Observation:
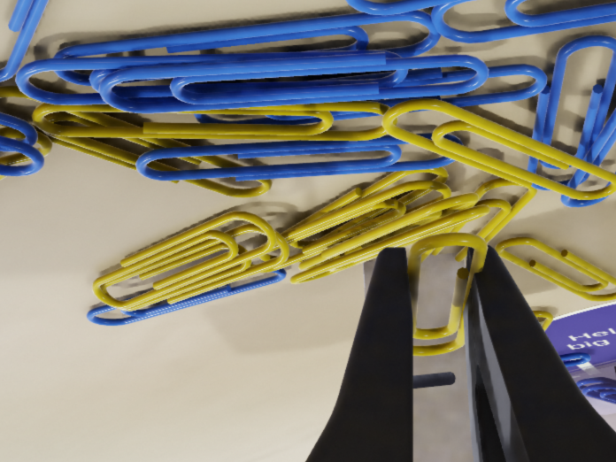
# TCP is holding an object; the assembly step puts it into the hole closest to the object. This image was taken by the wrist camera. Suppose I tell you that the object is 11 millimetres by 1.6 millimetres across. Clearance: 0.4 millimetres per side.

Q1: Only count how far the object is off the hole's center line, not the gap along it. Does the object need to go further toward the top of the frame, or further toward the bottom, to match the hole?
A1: Further toward the top

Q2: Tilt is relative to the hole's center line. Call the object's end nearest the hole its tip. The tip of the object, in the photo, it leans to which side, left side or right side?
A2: left

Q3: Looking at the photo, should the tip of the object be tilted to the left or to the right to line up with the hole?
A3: To the right.

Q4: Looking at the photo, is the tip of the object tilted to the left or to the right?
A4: To the left.

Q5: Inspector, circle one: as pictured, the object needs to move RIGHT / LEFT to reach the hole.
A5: Left

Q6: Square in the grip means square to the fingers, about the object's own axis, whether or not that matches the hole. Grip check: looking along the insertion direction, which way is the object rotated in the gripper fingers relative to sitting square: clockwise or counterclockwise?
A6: Counterclockwise
